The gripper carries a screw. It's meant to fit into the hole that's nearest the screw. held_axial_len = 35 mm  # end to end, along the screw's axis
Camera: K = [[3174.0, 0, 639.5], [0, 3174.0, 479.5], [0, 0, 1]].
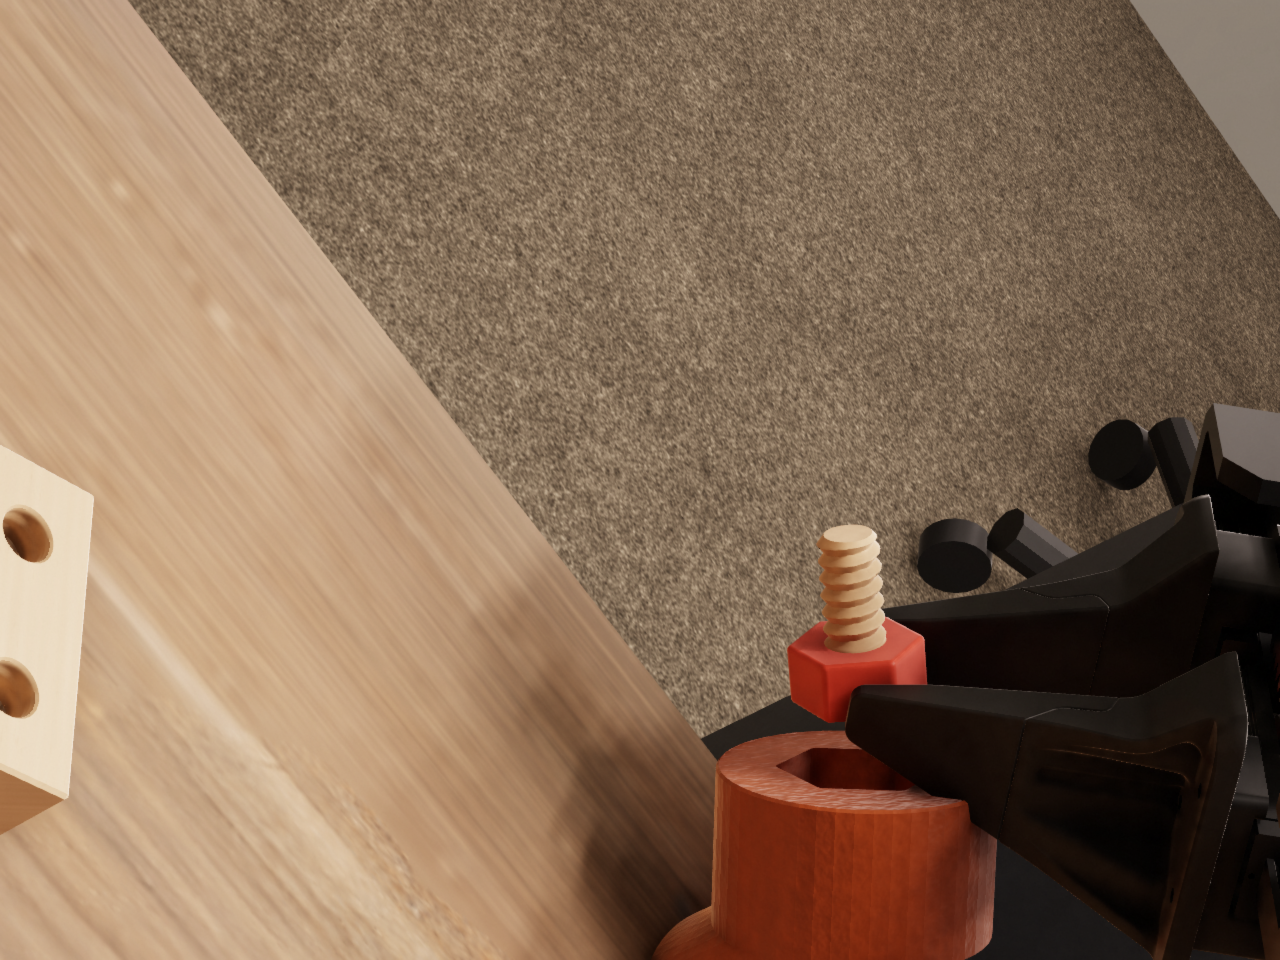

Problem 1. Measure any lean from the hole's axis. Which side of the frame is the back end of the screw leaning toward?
Left

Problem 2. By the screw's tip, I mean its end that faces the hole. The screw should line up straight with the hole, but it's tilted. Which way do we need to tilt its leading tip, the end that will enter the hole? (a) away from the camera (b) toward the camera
b

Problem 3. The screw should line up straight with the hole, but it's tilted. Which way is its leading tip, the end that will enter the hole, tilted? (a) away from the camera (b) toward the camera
a

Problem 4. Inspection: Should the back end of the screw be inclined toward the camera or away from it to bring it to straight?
The back end should be inclined 9° away from the camera.
